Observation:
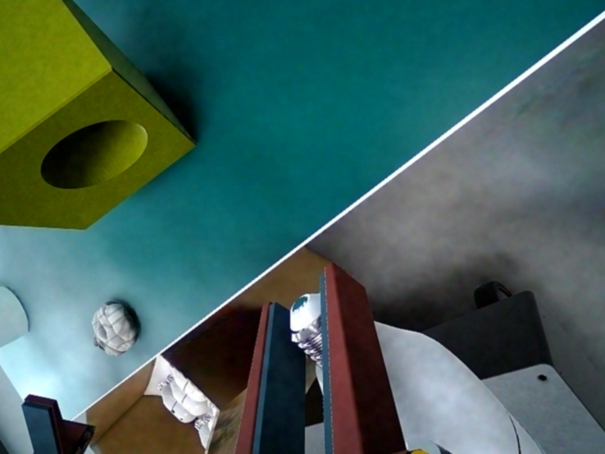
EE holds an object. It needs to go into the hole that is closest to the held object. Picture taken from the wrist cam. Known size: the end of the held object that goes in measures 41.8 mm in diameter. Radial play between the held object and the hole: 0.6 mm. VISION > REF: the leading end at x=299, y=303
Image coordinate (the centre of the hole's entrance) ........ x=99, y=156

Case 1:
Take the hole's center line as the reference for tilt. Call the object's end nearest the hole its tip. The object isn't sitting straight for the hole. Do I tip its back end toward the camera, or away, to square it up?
Toward

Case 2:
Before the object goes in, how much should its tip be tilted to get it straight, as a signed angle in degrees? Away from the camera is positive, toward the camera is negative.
+14.0°

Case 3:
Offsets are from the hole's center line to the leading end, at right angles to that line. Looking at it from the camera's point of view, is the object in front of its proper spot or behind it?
front

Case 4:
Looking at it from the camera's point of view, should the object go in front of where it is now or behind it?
behind

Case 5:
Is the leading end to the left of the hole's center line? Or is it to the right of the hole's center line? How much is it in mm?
right, 28.8 mm

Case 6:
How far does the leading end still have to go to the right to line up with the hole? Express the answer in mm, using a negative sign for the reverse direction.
-28.8

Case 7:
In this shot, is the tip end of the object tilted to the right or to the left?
It's tilted to the left.

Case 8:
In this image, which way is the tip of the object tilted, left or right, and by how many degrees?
Left, 8.9 degrees

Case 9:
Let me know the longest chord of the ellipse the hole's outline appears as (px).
113 px

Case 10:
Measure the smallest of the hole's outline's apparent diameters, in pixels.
58 px

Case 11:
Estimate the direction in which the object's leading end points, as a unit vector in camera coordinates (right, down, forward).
[-0.67, -0.72, -0.19]

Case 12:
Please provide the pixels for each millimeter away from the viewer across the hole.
1.4

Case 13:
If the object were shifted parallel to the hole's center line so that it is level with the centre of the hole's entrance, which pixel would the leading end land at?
x=155, y=112
